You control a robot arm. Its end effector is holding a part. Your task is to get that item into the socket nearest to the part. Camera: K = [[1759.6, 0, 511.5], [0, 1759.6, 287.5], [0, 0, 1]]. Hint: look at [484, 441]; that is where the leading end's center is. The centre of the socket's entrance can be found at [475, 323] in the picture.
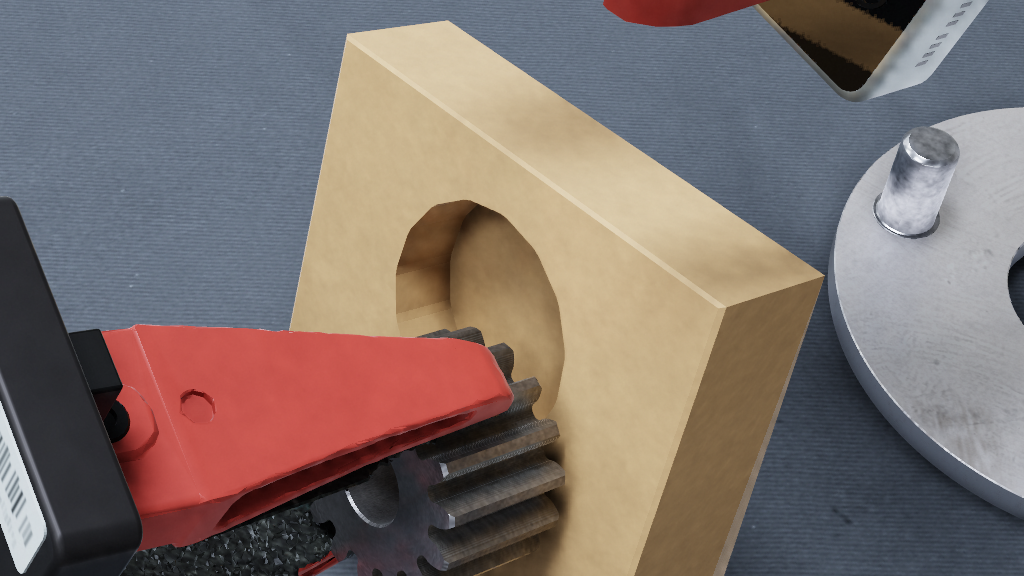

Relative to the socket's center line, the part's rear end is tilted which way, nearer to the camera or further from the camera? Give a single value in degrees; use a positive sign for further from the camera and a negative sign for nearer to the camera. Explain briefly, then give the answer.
Leading end at [484, 441]
20 mm back along its center line: [395, 473]
If it were straight, that would be at [396, 472]
The difference has a component of 1.4 px further from the camera
At about 3.5 px/mm, that's 1.4 / 3.5 = 0.4 mm
Its rear end leans asin(0.4 / 20) = 1° that way, so its leading end points nearer to the camera
Final answer: 1
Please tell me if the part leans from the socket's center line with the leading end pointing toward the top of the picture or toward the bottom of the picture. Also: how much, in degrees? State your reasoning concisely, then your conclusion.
Leading end at [484, 441]
20 mm back along its center line: [395, 473]
If it were straight, that would be at [396, 472]
The difference has a component of 0.0 px toward the bottom of the picture
At about 5.97 px/mm, that's 0.0 / 5.97 = 0.0 mm
Its rear end leans asin(0.0 / 20) = 0° that way
Final answer: 0°
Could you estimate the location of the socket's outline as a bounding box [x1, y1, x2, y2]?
[395, 201, 564, 445]
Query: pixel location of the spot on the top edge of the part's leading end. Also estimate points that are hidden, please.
[447, 327]
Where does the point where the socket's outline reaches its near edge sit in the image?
[555, 294]
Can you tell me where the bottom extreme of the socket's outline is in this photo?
[513, 443]
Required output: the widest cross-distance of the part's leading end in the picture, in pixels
239 px
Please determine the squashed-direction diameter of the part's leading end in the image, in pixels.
146 px
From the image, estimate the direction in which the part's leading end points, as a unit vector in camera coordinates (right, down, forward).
[0.74, -0.20, 0.64]
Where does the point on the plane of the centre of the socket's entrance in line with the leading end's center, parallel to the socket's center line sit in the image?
[494, 438]
